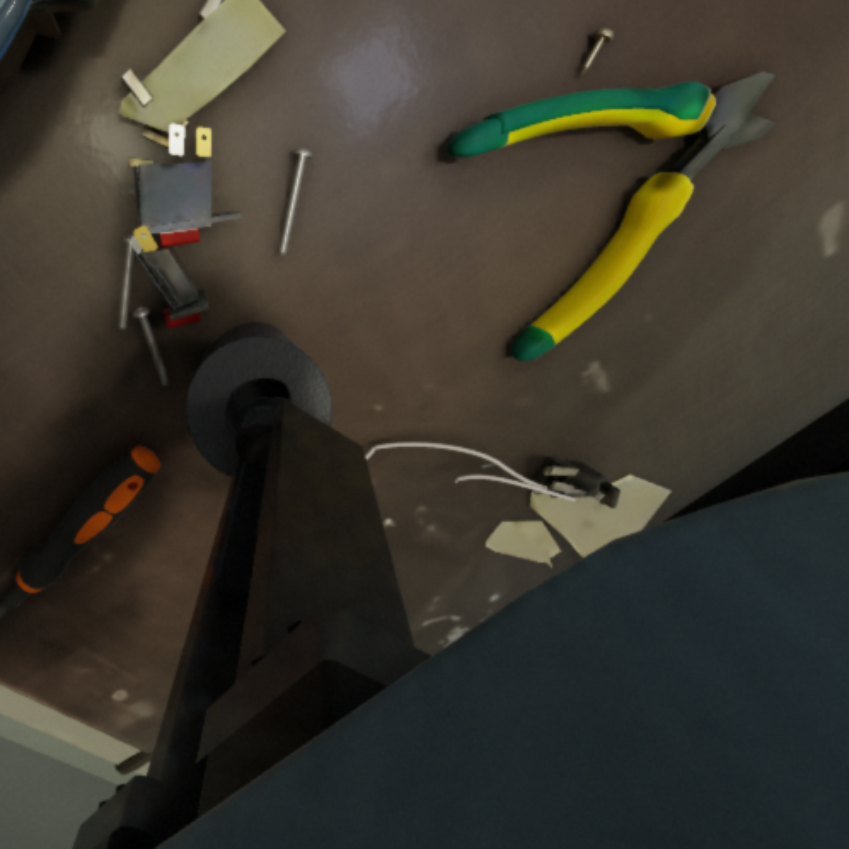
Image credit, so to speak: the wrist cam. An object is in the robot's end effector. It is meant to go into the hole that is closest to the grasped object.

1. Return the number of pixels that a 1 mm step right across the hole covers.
2.9
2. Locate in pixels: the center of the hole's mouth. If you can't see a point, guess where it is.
(257,411)
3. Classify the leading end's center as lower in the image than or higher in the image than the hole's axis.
Lower
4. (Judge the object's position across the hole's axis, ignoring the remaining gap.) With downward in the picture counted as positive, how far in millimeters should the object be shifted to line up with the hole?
-4.1 mm
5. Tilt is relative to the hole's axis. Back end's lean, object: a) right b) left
b
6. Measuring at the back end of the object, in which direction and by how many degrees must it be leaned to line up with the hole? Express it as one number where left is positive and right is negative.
-5°
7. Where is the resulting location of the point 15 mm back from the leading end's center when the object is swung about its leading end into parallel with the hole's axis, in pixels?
(263,434)
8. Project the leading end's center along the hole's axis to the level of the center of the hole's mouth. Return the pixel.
(268,423)
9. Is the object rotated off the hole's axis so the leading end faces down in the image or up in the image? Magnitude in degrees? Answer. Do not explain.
16° up
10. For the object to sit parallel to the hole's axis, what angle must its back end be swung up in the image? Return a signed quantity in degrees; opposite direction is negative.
16
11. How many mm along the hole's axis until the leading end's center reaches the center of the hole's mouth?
Can't tell exactly from nearly end-on: about 0 to 12 mm. A look from the side would settle it.
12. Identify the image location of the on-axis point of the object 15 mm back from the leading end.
(259,448)
